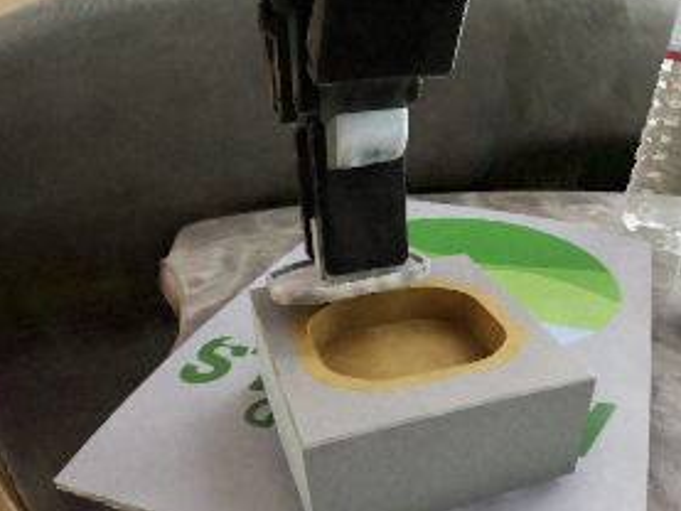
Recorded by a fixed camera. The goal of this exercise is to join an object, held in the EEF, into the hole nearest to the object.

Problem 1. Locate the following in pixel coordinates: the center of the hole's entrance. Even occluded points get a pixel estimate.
[405, 327]
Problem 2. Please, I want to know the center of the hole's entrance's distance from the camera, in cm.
14.6 cm
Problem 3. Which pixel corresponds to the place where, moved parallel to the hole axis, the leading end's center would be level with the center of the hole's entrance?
[347, 301]
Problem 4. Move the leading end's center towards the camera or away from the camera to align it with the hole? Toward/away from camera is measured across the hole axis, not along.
Towards
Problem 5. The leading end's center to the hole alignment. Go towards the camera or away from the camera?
Towards
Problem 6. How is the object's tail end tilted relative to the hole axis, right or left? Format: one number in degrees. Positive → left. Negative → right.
+4.9
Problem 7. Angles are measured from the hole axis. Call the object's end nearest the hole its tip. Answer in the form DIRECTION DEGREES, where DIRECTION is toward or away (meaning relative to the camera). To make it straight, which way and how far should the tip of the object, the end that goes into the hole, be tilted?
away 10.3
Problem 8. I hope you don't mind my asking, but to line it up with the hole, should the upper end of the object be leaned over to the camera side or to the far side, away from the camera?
Camera side
